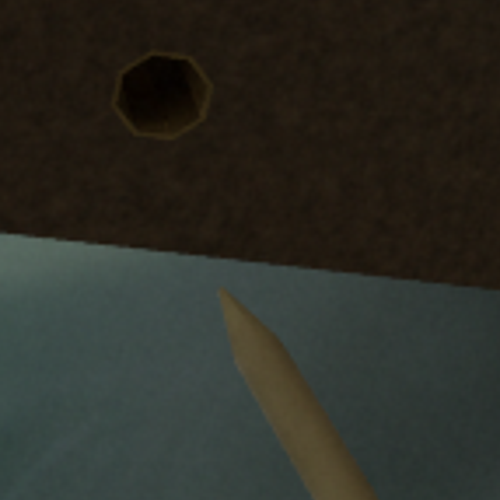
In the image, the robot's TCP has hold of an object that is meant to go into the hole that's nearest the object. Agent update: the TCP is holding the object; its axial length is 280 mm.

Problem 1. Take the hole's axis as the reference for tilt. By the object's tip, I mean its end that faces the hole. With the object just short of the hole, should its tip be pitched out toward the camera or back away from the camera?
Out toward the camera

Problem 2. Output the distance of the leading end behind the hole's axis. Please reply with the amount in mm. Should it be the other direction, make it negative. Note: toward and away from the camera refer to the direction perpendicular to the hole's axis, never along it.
3.5

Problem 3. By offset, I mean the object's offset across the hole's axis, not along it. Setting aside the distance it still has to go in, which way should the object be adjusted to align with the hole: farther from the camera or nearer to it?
Nearer

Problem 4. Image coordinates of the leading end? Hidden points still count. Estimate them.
(221, 290)

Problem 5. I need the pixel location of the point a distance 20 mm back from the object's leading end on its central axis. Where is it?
(288, 403)

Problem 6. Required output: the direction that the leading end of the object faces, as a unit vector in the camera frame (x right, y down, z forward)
[-0.46, -0.50, 0.73]

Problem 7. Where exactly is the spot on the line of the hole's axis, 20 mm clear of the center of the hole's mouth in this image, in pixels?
(198, 195)

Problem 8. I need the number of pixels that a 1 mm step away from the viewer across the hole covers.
9.4

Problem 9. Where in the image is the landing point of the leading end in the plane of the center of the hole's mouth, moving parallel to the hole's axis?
(164, 129)
